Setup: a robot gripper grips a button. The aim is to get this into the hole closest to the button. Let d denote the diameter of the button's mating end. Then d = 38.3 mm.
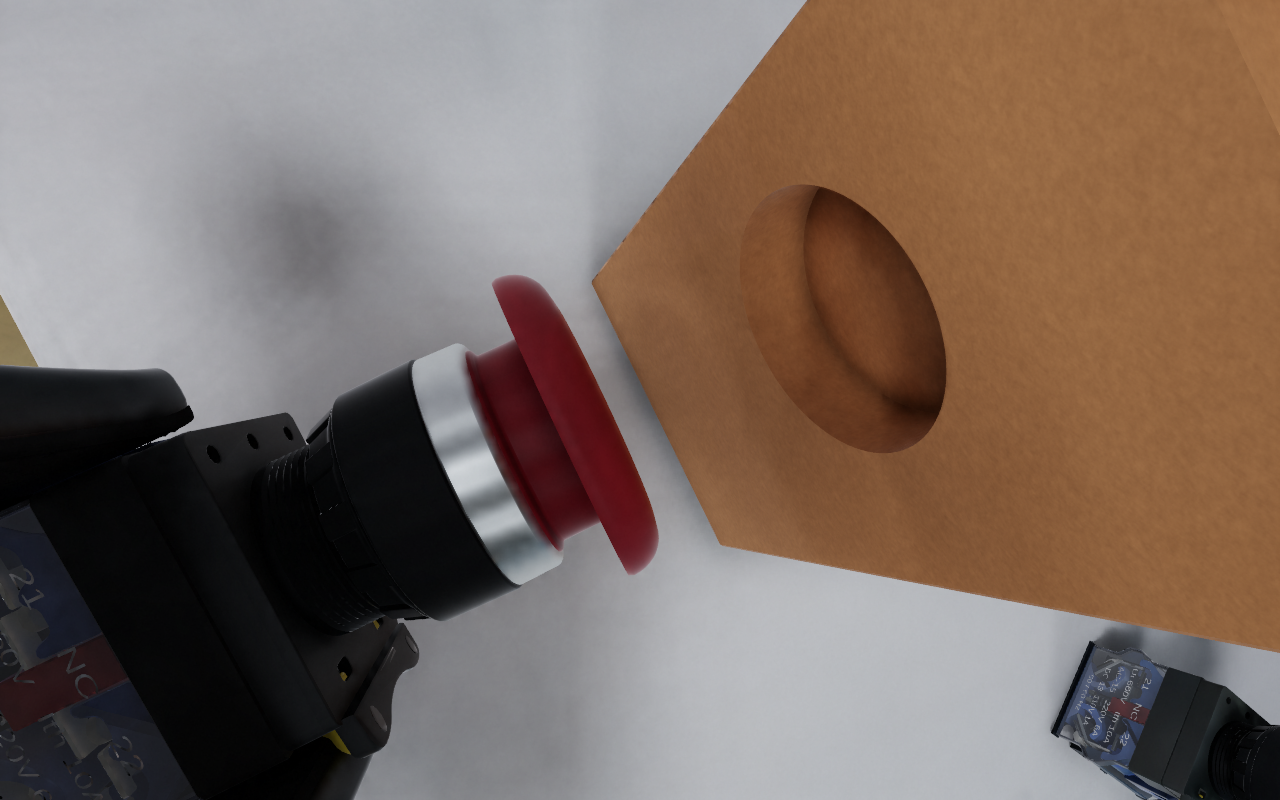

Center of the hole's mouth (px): (827, 326)
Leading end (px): (605, 408)
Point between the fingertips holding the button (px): (221, 587)
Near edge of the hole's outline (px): (923, 281)
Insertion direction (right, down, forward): [0.85, -0.42, 0.32]
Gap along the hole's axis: 34.2 mm
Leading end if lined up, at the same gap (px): (615, 434)
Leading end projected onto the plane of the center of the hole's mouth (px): (821, 301)
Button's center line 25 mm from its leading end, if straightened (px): (407, 506)
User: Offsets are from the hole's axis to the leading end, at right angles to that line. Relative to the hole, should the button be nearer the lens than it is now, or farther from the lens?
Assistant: Farther
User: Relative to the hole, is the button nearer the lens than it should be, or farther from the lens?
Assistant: Nearer
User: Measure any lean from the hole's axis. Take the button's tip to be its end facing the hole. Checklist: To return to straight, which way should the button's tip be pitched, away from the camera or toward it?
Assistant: The tip should be pitched 13° away from the camera.
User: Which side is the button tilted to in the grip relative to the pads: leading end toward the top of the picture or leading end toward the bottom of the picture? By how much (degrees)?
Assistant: 1° down
